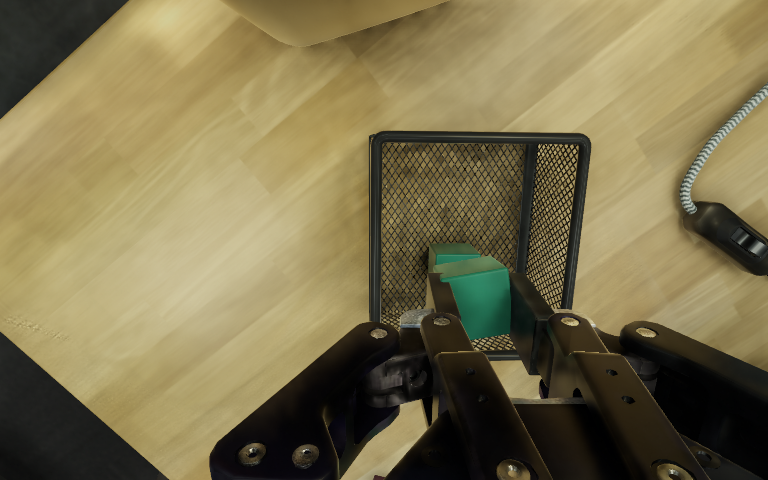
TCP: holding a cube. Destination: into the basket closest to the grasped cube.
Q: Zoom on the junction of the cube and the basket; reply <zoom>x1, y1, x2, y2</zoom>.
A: <zoom>300, 50, 730, 480</zoom>
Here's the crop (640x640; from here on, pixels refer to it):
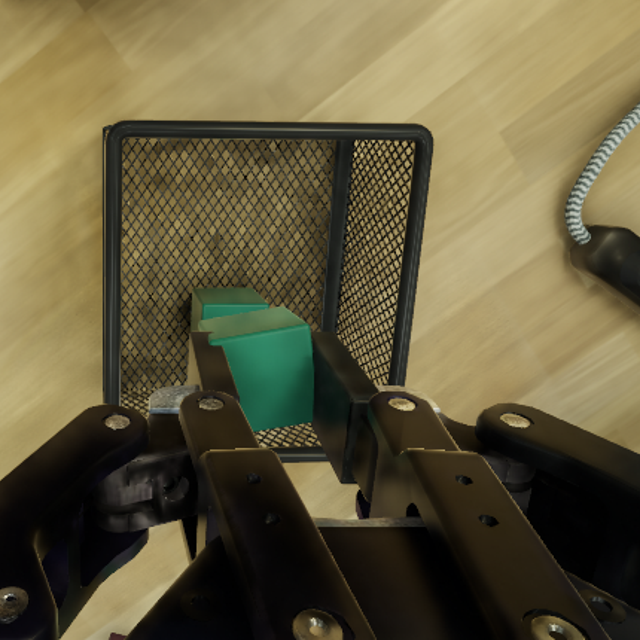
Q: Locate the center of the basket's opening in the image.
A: (261, 304)
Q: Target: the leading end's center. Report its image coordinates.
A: (246, 355)
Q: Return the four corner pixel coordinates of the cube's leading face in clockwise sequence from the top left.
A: (196, 319), (284, 305), (295, 391), (209, 404)
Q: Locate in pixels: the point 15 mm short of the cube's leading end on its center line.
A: (256, 370)
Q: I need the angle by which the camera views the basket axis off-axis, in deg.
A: 21.8°
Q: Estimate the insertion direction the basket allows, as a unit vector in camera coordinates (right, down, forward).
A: [-0.05, -0.24, 0.97]
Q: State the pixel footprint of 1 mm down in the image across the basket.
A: 3.0
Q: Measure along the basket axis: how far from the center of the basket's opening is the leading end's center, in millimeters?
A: 21.7 mm
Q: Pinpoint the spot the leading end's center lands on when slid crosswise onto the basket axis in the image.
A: (281, 325)
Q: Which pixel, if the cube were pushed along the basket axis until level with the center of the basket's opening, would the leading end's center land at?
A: (231, 331)
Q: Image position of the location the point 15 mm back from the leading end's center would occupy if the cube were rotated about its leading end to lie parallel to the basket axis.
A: (260, 375)
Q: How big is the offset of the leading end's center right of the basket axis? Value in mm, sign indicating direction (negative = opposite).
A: -9.6
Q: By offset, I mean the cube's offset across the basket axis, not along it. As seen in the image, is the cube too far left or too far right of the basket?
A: Too far left
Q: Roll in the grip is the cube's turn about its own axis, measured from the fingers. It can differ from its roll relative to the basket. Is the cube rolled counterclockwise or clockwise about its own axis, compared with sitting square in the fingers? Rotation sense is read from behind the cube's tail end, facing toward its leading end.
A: Counterclockwise
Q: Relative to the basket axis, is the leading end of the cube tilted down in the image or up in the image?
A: Down
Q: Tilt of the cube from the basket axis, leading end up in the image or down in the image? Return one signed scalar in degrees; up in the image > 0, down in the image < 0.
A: -4.9
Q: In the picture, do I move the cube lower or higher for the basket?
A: Move it higher in the picture.
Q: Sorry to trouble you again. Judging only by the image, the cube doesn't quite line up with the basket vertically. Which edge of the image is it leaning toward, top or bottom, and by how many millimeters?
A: Bottom, 9.0 mm
